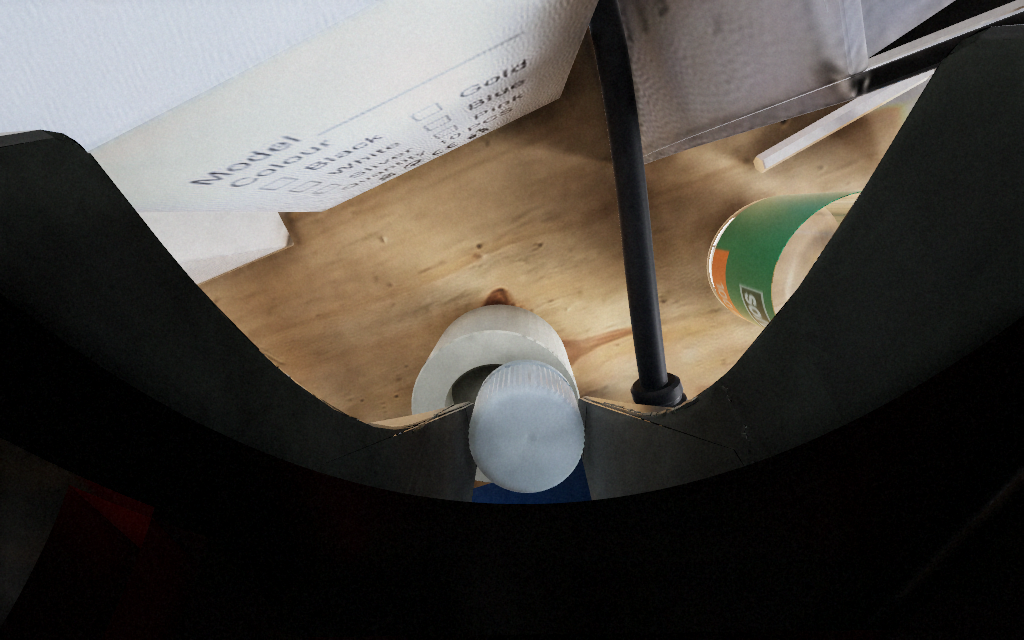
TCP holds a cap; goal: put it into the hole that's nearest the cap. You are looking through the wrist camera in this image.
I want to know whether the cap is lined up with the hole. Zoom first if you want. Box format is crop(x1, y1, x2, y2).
crop(420, 250, 670, 500)
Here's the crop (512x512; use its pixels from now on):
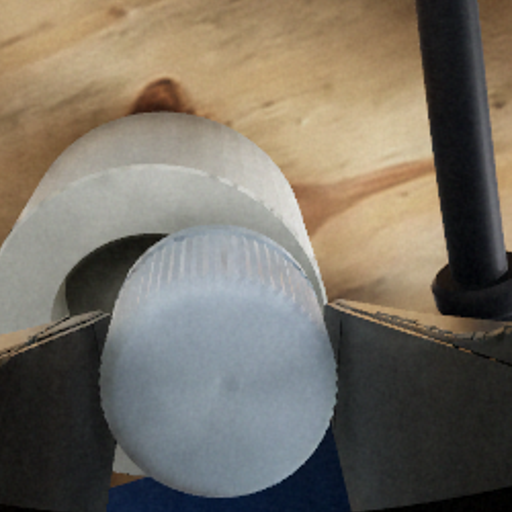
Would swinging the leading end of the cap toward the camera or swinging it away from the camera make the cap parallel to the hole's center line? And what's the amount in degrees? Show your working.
Leading end at [216, 321]
20 mm back along its center line: [217, 382]
If it were straight, that would be at [219, 394]
The difference has a component of 11.9 px toward the camera
At about 6.65 px/mm, that's 11.9 / 6.65 = 1.8 mm
Its rear end leans asin(1.8 / 20) = 5° that way, so its leading end points away from the camera
So: Toward, 5 degrees
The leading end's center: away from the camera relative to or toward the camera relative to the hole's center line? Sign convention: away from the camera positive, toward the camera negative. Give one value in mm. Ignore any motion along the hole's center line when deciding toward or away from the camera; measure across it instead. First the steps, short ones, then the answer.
Leading end at [216, 321], hole at [155, 331]
Gap along the axis ≈ 2.4 mm
Pushed straight in, it lands at [216, 314]
Its miss has a component of 19.6 px toward the camera
Scale that way ≈ 5.65 px/mm
Offset = 19.6 / 5.65 = 3.5 mm
So: -3.5
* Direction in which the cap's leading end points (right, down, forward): [0.03, -0.18, 0.98]
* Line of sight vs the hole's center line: 29 degrees
